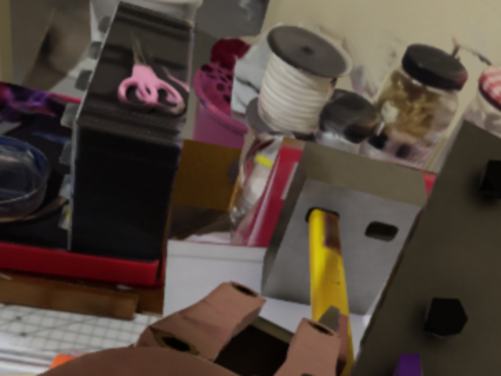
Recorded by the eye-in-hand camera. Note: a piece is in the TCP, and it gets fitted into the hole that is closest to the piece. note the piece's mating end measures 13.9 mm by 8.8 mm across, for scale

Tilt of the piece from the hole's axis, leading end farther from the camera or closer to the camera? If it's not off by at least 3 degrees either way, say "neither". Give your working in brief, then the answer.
If it were straight, the piece would be seen about 42° from end-on
It's seen about 30° from end-on
Its back end leans 42 - 30 = 12° closer to the camera, so its leading end points farther from the camera
Answer: Farther
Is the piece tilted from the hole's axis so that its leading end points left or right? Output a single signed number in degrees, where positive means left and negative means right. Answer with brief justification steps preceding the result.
Leading end at (323, 217)
50 mm back along its center line: (327, 276)
If it were straight, that would be at (324, 295)
The difference has a component of 3.2 px right
At about 2.34 px/mm, that's 3.2 / 2.34 = 1.4 mm
Its back end leans asin(1.4 / 50) = 2° that way, so its leading end points left
Answer: 2
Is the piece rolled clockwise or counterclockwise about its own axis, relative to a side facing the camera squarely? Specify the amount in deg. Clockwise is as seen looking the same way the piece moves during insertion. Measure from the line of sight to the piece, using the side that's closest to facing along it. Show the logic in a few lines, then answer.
Across its leading end, its midline runs from (311, 213) to (335, 221)
Square to the camera, that would run from (310, 218) to (336, 216)
So it's rolled about 25° clockwise
Answer: 25 degrees clockwise
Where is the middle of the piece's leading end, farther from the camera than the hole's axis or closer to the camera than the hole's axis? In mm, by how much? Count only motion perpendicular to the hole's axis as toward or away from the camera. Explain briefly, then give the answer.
Leading end at (323, 217), hole at (322, 217)
Gap along the axis ≈ 9.4 mm
Pushed straight in, it lands at (322, 205)
Its miss has a component of 12.5 px closer to the camera
Scale that way ≈ 1.45 px/mm
Offset = 12.5 / 1.45 = 8.6 mm
Answer: 8.6 mm closer
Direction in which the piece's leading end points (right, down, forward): [-0.07, -0.52, 0.85]
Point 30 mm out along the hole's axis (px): (322, 259)
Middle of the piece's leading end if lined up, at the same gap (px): (322, 230)
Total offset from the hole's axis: 8.7 mm
